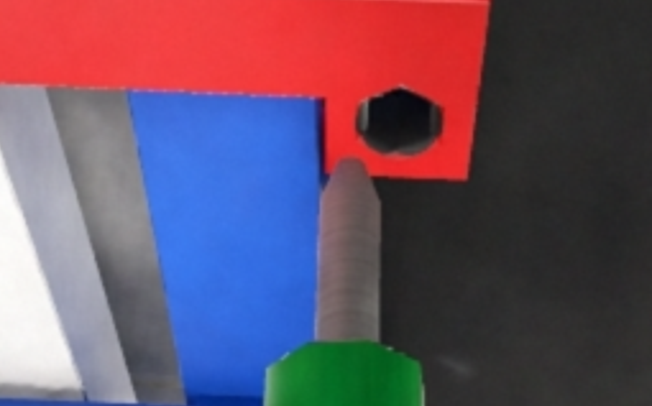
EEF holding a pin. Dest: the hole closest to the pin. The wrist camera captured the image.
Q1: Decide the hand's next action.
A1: Tilt the pin's tail end 7° to the near side, pivoting on its leading end. Shift the pin 4.8 mm right and 2.8 mm to the far side. Then slide it straight in.
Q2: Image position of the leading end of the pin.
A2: (350, 163)
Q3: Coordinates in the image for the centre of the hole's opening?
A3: (399, 124)
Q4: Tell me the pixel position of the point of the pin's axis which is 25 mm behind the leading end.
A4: (346, 382)
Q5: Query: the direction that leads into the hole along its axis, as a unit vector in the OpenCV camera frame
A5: [0.04, -0.85, 0.52]
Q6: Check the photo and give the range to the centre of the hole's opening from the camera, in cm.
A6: 13.2 cm
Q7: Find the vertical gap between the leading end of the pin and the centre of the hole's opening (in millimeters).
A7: 8.9 mm
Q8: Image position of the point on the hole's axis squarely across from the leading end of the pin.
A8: (396, 185)
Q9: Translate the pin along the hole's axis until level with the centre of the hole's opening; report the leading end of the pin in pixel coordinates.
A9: (354, 102)
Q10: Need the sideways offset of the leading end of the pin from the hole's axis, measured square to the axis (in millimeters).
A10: 5.6 mm
